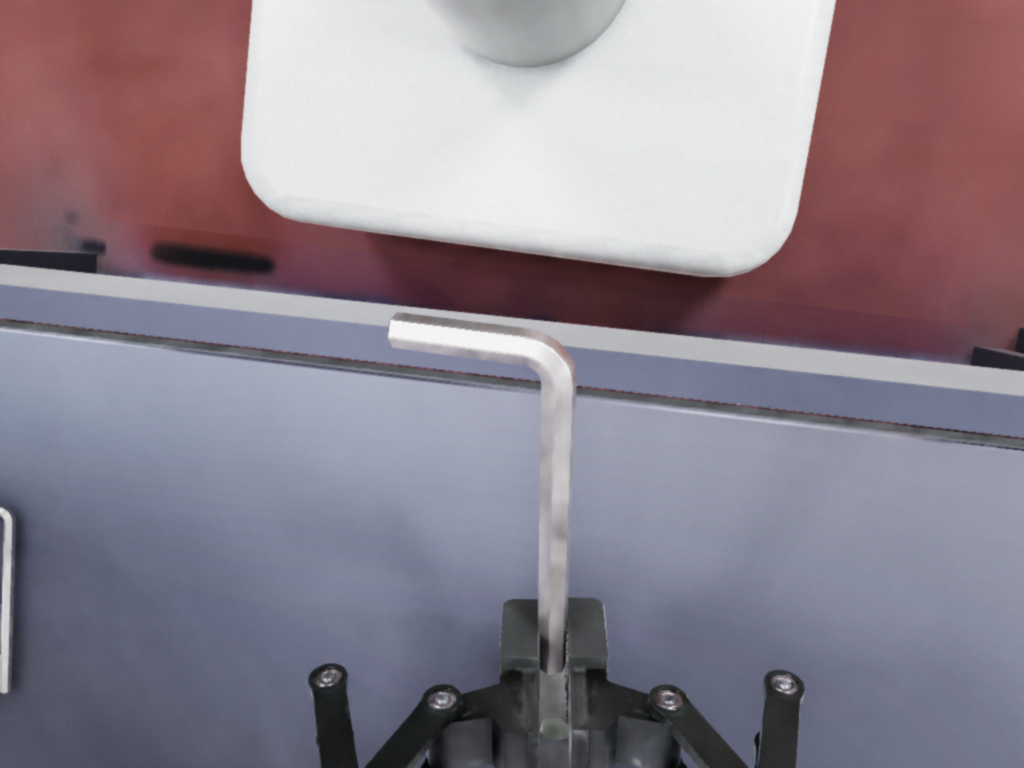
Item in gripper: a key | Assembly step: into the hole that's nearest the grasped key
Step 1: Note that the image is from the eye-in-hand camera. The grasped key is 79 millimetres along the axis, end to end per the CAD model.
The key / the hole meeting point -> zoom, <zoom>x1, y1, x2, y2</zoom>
<zoom>420, 458, 730, 768</zoom>
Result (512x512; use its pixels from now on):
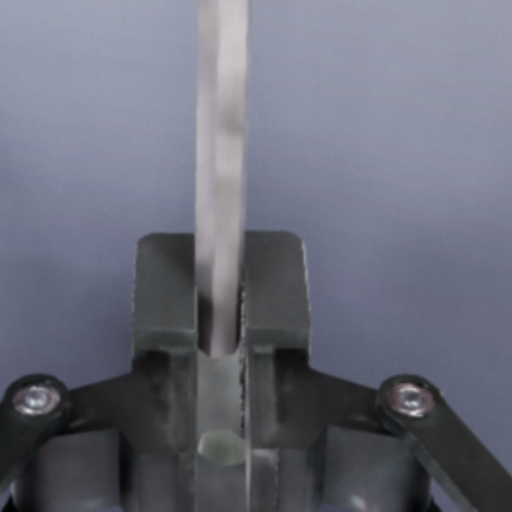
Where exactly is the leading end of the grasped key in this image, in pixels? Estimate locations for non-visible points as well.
[217, 341]
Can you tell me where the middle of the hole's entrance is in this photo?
[223, 447]
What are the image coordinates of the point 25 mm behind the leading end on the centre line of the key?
[221, 199]
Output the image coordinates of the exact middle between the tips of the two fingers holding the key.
[217, 279]
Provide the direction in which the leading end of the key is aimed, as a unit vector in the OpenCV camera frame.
[0.01, 0.85, 0.53]
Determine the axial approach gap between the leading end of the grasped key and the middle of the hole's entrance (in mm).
21.3
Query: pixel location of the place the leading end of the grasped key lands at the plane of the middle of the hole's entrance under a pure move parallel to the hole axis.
[203, 471]
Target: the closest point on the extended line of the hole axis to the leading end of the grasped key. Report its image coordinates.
[237, 319]
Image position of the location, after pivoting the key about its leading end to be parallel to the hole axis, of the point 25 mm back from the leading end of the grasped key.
[234, 173]
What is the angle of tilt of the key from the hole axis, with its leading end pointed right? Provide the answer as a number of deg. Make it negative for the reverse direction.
3
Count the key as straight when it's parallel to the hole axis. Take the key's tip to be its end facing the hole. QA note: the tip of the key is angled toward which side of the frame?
Right
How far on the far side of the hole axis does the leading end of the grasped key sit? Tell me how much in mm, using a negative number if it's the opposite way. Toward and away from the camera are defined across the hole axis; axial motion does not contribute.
-4.8
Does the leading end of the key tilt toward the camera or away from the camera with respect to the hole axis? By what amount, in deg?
12° away
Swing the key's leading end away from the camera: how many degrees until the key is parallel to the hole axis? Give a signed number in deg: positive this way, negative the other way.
-12
